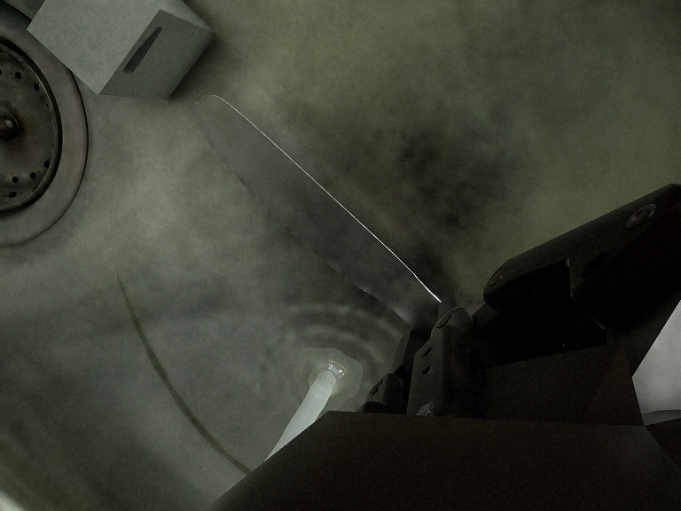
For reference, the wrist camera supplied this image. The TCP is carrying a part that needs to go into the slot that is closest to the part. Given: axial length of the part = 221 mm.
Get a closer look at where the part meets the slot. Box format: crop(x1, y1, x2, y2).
crop(70, 0, 340, 270)
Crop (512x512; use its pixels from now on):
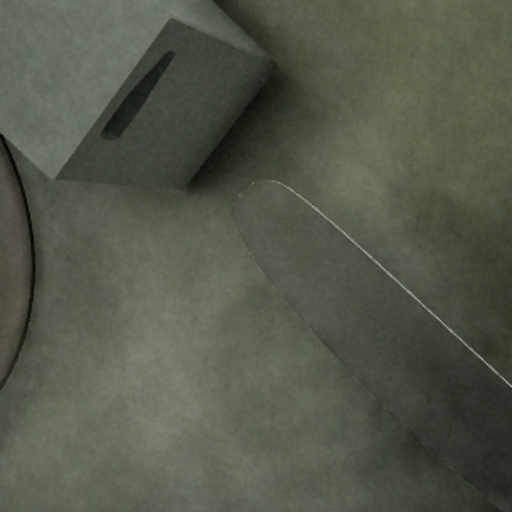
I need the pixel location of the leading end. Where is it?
(238, 192)
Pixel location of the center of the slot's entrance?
(138, 96)
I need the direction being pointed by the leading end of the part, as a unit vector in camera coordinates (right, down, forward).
[-0.74, -0.67, -0.06]
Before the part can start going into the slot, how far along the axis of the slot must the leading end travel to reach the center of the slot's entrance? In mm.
24 mm
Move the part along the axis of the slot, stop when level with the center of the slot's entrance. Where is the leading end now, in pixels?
(133, 92)
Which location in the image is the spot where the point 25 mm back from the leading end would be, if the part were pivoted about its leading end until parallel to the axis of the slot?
(343, 291)
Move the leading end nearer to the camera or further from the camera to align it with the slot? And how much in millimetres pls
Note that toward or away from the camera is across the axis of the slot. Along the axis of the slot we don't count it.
2 mm further
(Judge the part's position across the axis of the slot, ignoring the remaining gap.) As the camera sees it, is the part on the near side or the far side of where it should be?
the near side
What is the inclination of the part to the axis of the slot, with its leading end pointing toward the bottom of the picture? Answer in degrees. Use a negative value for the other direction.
1
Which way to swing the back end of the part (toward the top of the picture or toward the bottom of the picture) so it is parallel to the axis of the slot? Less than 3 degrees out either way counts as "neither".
neither
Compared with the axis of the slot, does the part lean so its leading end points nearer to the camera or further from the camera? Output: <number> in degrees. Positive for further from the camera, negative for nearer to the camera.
1
